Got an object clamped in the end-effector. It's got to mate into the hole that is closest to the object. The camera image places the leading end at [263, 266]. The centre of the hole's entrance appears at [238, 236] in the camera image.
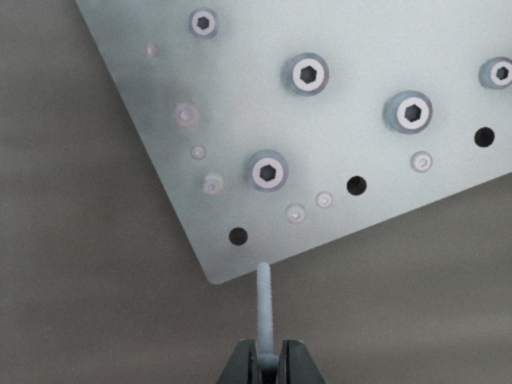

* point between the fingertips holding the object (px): [266, 368]
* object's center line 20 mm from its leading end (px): [264, 318]
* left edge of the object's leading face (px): [256, 266]
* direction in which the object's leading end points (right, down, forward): [0.00, -0.44, 0.90]
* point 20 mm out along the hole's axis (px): [236, 259]

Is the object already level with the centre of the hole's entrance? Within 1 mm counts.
no
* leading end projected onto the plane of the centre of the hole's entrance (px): [260, 233]

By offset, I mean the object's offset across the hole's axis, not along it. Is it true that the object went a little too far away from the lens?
No

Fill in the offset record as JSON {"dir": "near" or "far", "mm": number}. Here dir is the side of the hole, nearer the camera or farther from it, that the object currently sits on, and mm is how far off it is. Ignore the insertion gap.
{"dir": "near", "mm": 0.9}

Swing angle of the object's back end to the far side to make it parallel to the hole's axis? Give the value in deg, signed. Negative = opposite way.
-13

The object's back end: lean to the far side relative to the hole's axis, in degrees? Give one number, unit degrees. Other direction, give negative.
13
